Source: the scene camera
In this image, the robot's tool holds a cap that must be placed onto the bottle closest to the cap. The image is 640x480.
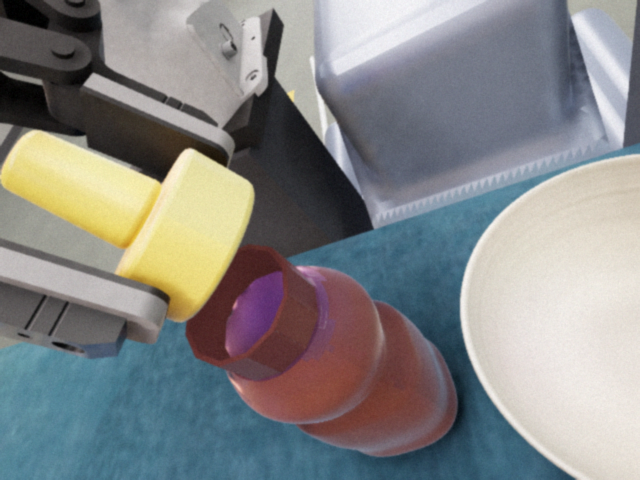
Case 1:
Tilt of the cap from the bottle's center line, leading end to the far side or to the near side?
Near side

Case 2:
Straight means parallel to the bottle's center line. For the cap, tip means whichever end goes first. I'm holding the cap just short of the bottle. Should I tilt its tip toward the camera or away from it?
Away from the camera.

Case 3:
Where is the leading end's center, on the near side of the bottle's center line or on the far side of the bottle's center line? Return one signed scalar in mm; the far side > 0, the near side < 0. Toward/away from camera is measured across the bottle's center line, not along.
5

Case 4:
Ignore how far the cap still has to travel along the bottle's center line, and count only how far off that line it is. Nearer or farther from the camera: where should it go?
nearer
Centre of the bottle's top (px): [234, 300]
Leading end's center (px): [216, 251]
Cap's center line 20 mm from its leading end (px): [143, 216]
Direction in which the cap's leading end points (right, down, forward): [0.80, 0.44, 0.41]
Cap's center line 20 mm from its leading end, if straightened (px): [158, 210]
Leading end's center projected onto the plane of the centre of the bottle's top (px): [240, 268]
